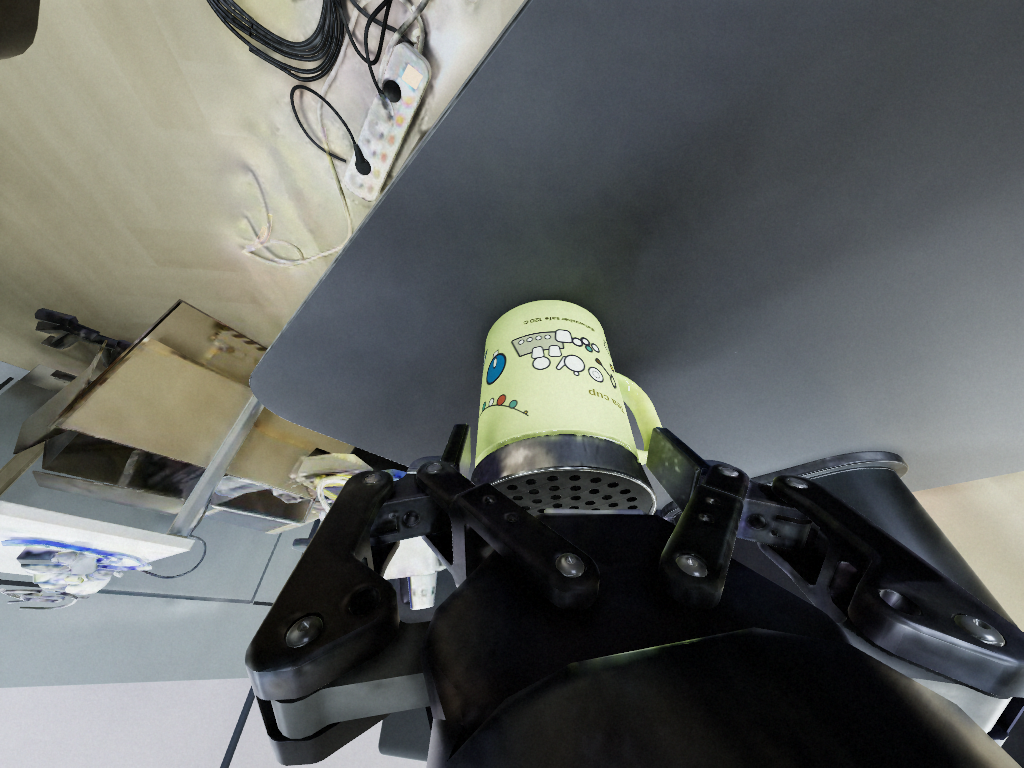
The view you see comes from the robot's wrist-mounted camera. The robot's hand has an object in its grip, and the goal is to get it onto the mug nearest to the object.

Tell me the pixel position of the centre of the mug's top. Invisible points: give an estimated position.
[556, 472]
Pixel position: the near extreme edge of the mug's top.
[552, 430]
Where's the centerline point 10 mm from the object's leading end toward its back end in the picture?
[557, 500]
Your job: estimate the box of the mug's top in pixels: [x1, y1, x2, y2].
[475, 430, 639, 501]
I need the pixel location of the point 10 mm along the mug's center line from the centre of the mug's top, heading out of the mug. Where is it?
[557, 491]
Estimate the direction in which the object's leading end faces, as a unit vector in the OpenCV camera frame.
[-0.01, -0.72, 0.70]
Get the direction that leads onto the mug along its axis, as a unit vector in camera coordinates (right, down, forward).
[0.00, -0.77, 0.64]
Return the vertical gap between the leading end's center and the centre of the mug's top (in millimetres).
6 mm
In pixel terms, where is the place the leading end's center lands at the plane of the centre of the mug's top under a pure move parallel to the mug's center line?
[554, 469]
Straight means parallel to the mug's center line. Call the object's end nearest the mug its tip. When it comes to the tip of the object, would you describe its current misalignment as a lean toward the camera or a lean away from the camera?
Away
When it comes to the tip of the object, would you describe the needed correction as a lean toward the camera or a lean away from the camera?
Toward
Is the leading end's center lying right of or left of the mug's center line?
Left
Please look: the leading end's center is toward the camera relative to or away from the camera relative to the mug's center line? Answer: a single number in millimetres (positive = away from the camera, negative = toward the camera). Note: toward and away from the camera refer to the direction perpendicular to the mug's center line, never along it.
-4
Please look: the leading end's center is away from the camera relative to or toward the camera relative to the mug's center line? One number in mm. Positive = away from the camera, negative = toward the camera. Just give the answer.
-4
